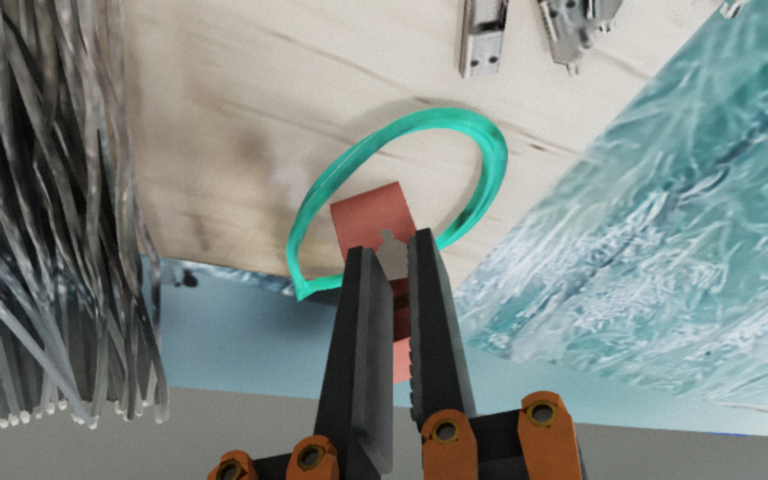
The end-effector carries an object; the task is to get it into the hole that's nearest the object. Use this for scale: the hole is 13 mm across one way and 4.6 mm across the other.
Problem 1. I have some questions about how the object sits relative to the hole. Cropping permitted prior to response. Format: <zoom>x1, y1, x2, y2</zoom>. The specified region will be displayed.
<zoom>310, 200, 460, 350</zoom>
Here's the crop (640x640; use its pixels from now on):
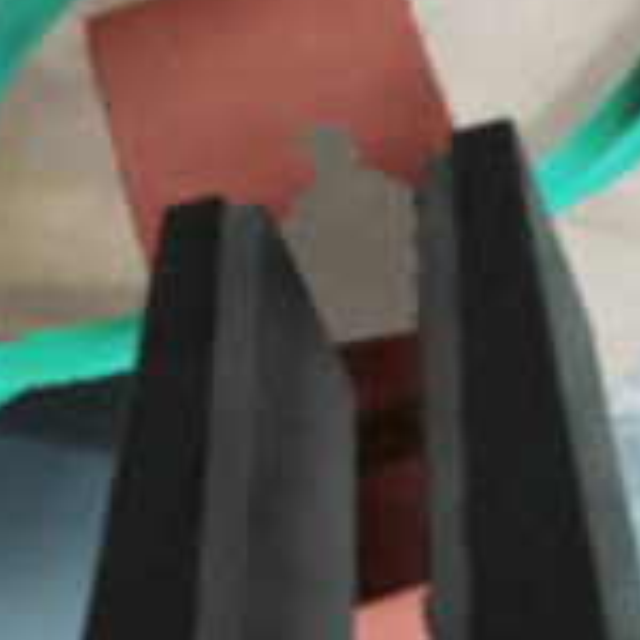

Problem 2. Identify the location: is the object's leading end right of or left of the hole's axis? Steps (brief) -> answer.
Leading end at (402, 347), hole at (400, 429)
Gap along the axis ≈ 13.2 mm
Pushed straight in, it lands at (435, 440)
Its miss has a component of 30.0 px right
Scale that way ≈ 13.16 px/mm
Offset = 30.0 / 13.16 = 2.3 mm
Final answer: right

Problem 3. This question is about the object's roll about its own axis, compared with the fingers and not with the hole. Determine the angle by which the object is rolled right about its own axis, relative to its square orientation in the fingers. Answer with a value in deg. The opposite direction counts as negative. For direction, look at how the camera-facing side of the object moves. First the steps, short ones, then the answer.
Across its leading end, its midline runs from (323, 361) to (483, 332)
Square in the fingers, that would run from (322, 366) to (483, 327)
So it's rolled about 6° left
Final answer: -6

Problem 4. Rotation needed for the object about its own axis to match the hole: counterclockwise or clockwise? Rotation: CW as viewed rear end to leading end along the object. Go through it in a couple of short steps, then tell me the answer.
Across its leading end, its midline runs from (323, 361) to (483, 332)
Matched to the hole, that would run from (323, 377) to (481, 316)
So it's rolled about 17° clockwise
Final answer: counterclockwise

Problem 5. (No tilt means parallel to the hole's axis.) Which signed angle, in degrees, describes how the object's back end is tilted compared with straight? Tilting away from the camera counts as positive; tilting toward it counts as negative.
+18°

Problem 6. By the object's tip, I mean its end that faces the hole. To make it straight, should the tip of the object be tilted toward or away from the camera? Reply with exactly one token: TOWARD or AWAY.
AWAY

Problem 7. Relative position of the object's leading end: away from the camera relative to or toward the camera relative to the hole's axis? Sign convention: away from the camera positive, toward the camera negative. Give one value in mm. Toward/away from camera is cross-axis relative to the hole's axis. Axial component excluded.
-2.0

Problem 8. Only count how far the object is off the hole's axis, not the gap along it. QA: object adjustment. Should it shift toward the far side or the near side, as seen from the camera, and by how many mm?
Far side, 2.0 mm
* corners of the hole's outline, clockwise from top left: (312, 432), (472, 378), (489, 426), (327, 481)
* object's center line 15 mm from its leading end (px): (334, 187)
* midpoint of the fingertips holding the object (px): (380, 299)
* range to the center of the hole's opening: 20.6 cm
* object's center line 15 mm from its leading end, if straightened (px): (360, 228)
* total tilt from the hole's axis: 18°
